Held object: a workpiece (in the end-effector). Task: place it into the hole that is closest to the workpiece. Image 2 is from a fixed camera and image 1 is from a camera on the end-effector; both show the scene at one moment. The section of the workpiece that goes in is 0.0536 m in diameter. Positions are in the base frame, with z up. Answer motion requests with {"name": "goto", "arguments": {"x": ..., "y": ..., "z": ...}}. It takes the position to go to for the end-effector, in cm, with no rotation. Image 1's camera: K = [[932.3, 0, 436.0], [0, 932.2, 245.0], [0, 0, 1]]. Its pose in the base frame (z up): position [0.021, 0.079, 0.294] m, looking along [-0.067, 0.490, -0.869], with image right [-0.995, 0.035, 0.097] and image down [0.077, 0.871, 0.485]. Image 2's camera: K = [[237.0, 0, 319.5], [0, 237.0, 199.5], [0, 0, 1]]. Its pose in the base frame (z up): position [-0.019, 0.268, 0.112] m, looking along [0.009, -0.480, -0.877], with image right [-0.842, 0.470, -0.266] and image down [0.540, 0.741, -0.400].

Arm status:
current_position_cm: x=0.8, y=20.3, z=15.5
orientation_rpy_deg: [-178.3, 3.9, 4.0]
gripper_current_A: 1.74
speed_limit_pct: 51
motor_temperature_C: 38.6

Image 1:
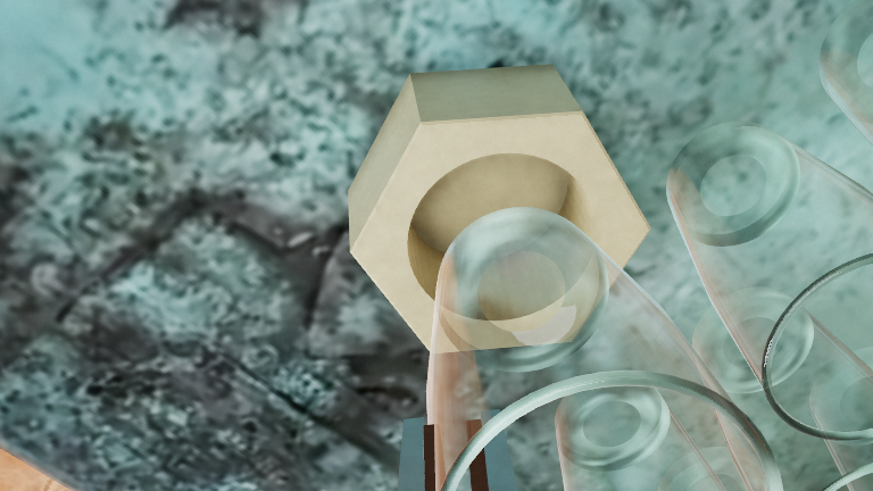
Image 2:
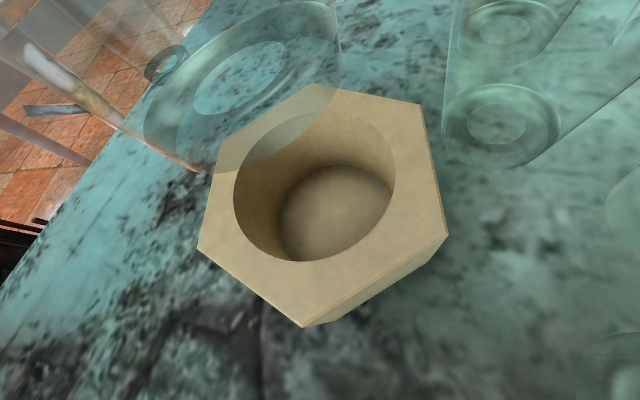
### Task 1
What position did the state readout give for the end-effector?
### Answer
x=0.8, y=20.3, z=15.5

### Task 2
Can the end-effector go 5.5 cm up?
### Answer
{"name": "goto", "arguments": {"x": 0.8, "y": 20.3, "z": 21.0}}

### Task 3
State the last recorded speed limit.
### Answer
51%
